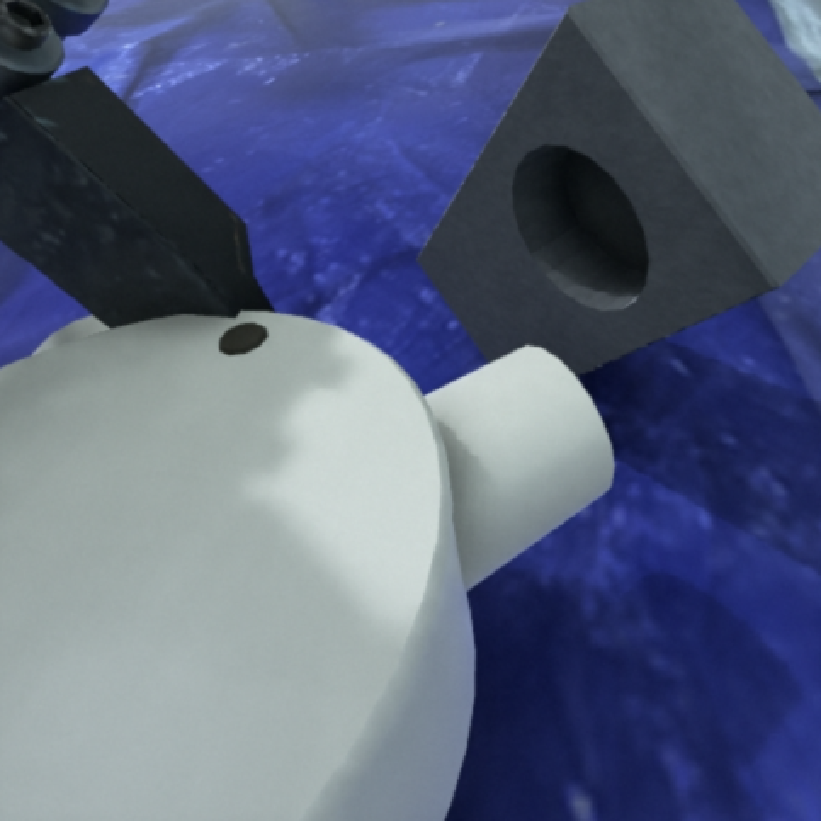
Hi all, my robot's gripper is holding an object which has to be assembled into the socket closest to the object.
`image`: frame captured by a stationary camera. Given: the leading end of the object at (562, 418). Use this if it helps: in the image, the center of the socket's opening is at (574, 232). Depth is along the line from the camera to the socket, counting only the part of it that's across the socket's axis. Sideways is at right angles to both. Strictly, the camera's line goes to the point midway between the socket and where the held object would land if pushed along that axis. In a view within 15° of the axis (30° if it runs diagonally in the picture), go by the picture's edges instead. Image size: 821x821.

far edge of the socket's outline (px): (539, 268)
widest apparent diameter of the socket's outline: 183 px
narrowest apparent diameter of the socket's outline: 112 px
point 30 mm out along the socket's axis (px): (427, 325)
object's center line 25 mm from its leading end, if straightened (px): (431, 532)
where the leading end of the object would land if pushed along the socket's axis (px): (638, 351)
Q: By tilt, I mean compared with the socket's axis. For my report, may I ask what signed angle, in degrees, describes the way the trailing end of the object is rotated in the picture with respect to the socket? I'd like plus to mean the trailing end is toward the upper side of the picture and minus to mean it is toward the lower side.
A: +9°
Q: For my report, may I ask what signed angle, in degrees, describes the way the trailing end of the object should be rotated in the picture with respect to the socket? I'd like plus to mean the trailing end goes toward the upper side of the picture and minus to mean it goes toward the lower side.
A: -9°
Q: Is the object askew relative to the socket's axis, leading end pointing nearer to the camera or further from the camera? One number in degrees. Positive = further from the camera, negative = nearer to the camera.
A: -3
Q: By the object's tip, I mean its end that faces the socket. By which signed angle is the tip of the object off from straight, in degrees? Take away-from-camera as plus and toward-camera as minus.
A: -3°
